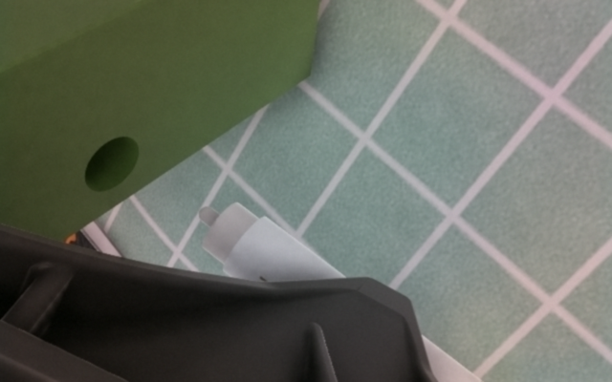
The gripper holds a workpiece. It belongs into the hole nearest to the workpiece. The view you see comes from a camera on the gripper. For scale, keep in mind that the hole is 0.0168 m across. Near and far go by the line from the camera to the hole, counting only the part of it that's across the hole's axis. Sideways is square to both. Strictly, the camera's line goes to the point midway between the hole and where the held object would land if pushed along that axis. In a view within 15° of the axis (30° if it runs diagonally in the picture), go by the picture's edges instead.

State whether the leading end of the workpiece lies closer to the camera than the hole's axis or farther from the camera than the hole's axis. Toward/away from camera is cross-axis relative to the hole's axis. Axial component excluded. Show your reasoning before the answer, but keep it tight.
Leading end at x=200, y=209, hole at x=112, y=164
Gap along the axis ≈ 31.1 mm
Pushed straight in, it lands at x=115, y=140
Its miss has a component of 14.6 px closer to the camera
Scale that way ≈ 2.48 px/mm
Offset = 14.6 / 2.48 = 5.9 mm
Final answer: closer
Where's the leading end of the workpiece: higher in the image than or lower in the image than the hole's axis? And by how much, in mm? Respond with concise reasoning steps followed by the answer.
Leading end at x=200, y=209, hole at x=112, y=164
Gap along the axis ≈ 31.1 mm
Pushed straight in, it lands at x=115, y=140
Its miss has a component of 20.3 px up in the image
Scale that way ≈ 3.98 px/mm
Offset = 20.3 / 3.98 = 5.1 mm
Final answer: 5.1 mm higher
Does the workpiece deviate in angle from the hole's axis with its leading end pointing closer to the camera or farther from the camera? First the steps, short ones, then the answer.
If it were straight, the workpiece would be seen about 62° from end-on
It's seen about 74° from end-on
Its rear end leans 74 - 62 = 12° farther from the camera, so its leading end points closer to the camera
Final answer: closer
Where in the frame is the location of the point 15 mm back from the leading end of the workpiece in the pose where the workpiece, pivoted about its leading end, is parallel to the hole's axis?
x=246, y=247
